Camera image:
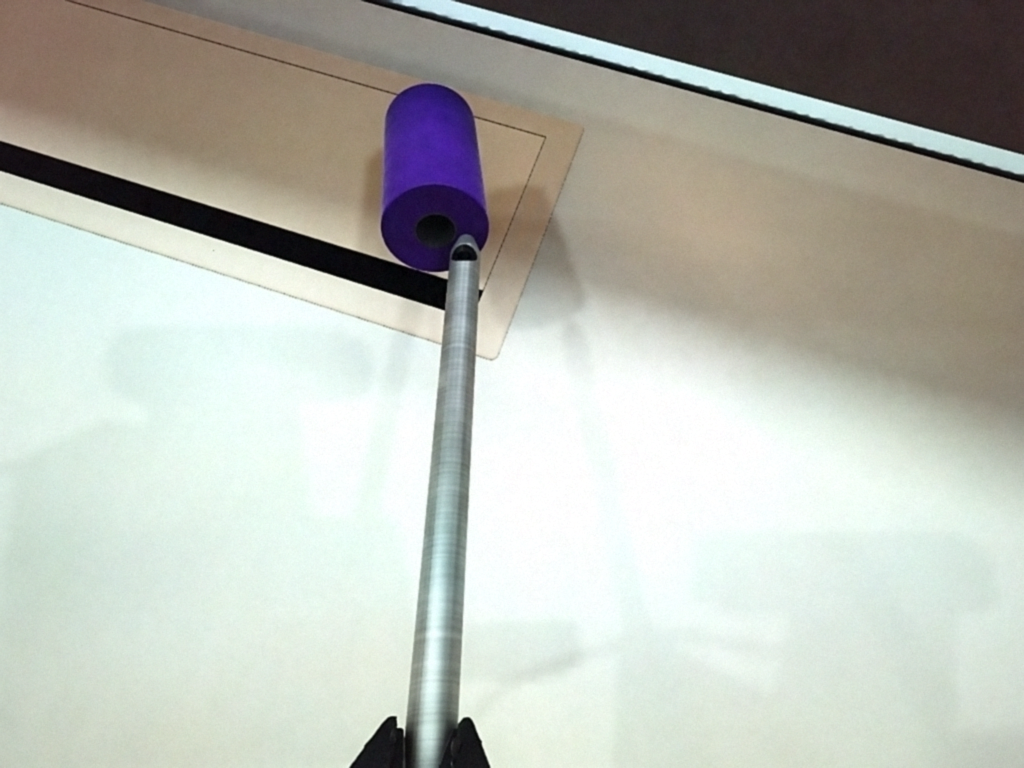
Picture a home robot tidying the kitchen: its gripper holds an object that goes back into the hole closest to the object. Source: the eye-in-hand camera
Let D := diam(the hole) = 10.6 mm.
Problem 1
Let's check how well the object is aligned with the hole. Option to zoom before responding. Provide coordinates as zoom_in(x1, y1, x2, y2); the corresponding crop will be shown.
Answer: zoom_in(400, 140, 570, 310)
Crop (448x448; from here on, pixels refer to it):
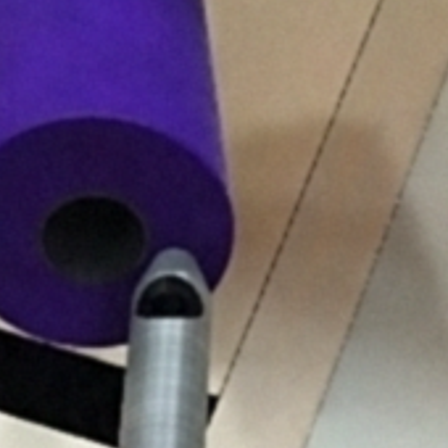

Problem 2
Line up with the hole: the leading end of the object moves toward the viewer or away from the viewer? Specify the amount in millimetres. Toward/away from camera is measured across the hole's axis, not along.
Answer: 0.3 mm away

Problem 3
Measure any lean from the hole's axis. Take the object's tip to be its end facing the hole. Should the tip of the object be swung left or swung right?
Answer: It should be swung left.

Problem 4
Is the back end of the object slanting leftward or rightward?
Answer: It slants leftward.

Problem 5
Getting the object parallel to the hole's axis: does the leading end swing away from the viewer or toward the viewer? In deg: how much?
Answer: 0°

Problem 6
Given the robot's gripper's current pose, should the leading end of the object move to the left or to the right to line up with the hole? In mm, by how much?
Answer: 8.1 mm left
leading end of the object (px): (175, 264)
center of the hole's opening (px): (93, 239)
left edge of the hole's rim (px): (42, 242)
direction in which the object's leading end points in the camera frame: [0.00, -0.76, 0.65]
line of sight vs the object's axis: 38°
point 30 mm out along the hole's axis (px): (103, 435)
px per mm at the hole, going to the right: 9.7
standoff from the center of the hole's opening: 5.4 mm
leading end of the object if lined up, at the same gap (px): (95, 271)
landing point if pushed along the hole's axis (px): (172, 232)
